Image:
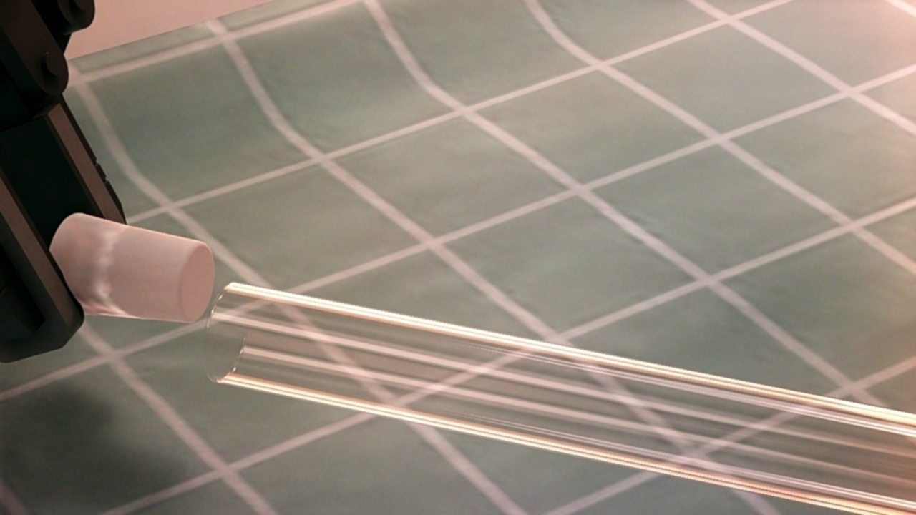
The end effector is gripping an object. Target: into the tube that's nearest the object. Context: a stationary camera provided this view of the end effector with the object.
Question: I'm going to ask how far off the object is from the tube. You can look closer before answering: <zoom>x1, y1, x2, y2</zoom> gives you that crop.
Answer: <zoom>40, 80, 340, 380</zoom>
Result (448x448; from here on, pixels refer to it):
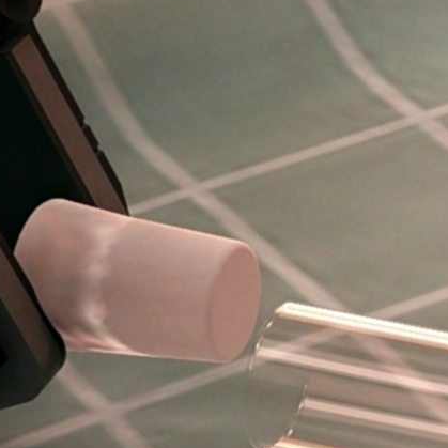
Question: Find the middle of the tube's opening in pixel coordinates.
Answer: (275, 375)
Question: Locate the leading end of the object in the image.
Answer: (236, 302)
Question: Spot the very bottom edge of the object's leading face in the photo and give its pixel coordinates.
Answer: (226, 364)
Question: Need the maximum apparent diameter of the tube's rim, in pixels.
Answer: 140
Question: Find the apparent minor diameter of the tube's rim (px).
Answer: 55
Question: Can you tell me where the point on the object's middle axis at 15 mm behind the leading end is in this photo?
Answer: (132, 286)
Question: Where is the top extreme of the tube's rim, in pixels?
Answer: (289, 306)
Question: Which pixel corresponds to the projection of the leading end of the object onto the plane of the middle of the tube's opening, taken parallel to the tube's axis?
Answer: (285, 312)
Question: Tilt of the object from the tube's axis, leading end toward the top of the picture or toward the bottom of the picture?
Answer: Up
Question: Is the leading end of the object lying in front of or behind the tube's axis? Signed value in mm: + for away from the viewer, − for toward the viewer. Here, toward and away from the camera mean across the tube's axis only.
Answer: -1.0
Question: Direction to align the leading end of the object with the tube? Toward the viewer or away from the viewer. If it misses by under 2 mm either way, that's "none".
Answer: none
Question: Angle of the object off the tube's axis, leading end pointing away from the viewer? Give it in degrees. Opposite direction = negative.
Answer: -1
